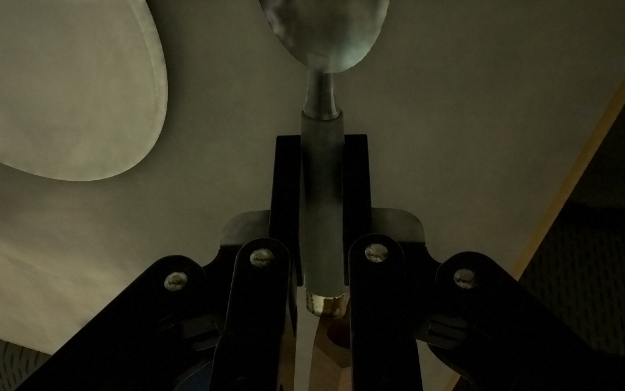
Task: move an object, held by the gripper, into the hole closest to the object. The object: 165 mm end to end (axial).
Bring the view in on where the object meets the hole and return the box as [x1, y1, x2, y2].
[220, 220, 390, 390]
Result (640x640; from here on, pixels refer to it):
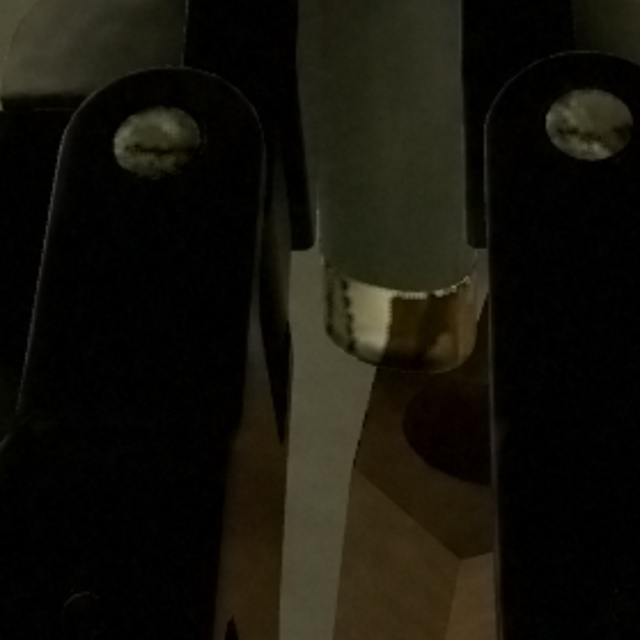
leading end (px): (399, 335)
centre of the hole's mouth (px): (485, 433)
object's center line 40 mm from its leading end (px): (394, 104)
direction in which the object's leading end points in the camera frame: [0.03, 0.67, 0.74]
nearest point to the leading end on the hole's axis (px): (486, 429)
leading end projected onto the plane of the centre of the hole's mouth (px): (398, 339)
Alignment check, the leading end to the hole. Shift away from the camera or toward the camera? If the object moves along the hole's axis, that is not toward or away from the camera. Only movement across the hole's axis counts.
toward
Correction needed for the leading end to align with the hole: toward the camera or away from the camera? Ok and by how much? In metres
toward, 0.009 m
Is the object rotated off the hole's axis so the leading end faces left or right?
right
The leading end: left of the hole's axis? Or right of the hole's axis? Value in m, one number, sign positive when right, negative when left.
-0.010
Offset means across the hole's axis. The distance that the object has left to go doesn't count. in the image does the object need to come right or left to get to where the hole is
right
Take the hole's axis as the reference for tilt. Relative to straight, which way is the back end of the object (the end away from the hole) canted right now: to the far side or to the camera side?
Camera side
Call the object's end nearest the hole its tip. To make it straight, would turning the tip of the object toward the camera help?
Yes
